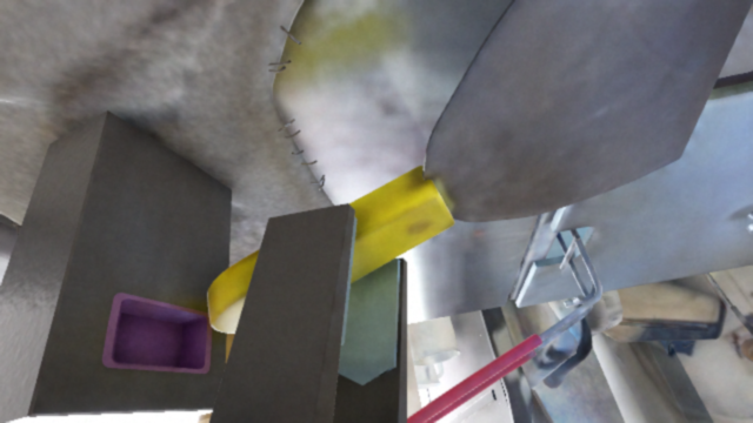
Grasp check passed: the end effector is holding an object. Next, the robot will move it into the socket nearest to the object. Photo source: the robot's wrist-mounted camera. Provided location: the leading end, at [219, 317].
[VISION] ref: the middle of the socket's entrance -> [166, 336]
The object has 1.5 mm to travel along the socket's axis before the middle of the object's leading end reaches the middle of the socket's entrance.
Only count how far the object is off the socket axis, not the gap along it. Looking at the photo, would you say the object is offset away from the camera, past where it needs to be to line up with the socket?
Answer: Yes
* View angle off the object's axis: 54.6 degrees
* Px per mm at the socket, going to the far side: 2.7
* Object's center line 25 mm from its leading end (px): [273, 287]
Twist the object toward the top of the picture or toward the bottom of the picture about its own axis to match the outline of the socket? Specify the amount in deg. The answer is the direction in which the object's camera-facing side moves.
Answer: Down, 0.9 degrees
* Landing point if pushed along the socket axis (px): [216, 318]
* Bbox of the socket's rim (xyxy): [109, 297, 208, 369]
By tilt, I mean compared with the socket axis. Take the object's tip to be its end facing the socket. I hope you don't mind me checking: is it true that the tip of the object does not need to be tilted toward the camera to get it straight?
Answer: Yes
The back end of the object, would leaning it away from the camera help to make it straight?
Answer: No
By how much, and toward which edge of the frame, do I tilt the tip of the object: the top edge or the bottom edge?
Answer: 9.9° toward the top edge
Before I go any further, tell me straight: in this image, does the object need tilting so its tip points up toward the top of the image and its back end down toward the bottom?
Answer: Yes
